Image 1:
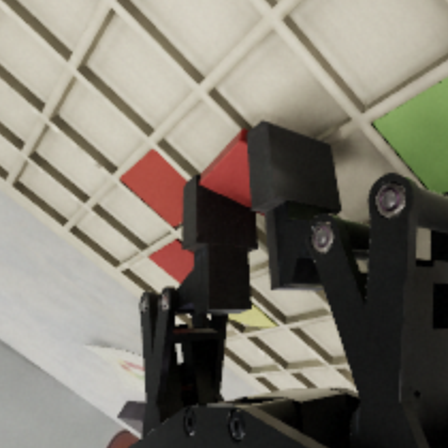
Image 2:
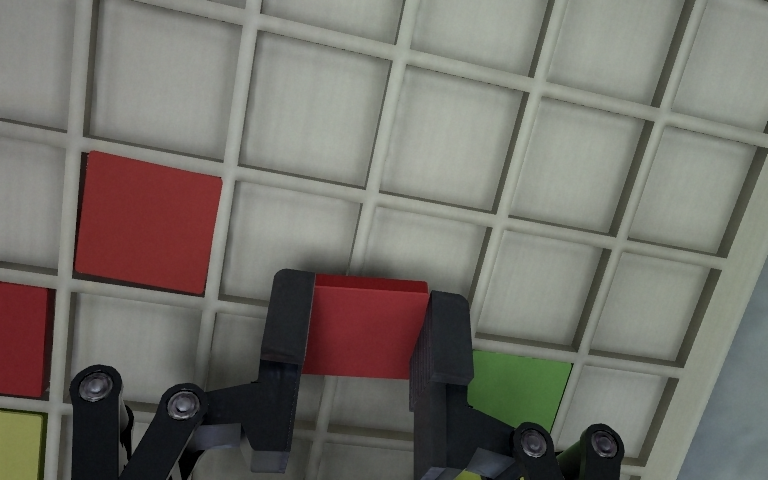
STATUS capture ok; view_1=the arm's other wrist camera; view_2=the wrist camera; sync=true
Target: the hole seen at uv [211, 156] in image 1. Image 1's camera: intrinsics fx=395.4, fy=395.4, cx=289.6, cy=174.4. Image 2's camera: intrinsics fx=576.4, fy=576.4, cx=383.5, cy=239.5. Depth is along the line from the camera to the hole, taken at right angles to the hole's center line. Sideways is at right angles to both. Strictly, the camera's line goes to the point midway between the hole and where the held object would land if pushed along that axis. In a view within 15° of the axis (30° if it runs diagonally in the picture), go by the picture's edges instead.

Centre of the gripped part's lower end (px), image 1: [263, 174]
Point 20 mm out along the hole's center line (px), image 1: [173, 202]
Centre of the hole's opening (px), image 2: [289, 252]
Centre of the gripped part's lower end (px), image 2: [358, 323]
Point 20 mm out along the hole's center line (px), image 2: [286, 286]
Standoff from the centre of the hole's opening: 7 mm
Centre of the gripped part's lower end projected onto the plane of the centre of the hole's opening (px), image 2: [356, 309]
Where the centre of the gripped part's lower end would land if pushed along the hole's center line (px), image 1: [273, 158]
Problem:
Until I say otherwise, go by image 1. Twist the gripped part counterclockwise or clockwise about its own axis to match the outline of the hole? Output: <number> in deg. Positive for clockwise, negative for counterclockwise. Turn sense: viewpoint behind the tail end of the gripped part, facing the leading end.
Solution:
7
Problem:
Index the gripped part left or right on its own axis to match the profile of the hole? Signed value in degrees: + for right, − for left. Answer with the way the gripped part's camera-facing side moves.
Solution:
7
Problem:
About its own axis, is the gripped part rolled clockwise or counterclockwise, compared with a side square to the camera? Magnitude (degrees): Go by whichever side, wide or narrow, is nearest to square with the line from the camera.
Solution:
26 degrees clockwise
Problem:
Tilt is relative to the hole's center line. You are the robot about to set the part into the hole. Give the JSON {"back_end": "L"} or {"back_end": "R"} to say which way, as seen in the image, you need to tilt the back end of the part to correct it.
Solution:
{"back_end": "L"}
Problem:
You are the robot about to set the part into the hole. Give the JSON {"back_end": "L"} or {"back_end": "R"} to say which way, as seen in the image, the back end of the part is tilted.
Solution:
{"back_end": "R"}
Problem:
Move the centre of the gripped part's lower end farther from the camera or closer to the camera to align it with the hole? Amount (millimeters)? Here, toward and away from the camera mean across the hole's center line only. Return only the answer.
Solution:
14 mm farther
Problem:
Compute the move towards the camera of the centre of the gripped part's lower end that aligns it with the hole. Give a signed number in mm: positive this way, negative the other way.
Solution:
-14
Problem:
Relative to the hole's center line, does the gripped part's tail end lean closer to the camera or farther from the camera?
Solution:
Farther
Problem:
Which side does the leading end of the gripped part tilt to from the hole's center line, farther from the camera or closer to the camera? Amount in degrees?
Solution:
6 degrees closer
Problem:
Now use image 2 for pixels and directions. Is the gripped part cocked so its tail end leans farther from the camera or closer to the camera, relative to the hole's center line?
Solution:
Farther
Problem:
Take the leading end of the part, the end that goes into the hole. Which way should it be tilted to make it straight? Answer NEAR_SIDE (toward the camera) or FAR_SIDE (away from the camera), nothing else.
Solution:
FAR_SIDE
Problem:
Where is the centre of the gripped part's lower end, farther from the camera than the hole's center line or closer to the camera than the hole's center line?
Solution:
Farther
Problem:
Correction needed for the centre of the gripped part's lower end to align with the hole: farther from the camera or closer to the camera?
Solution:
Closer
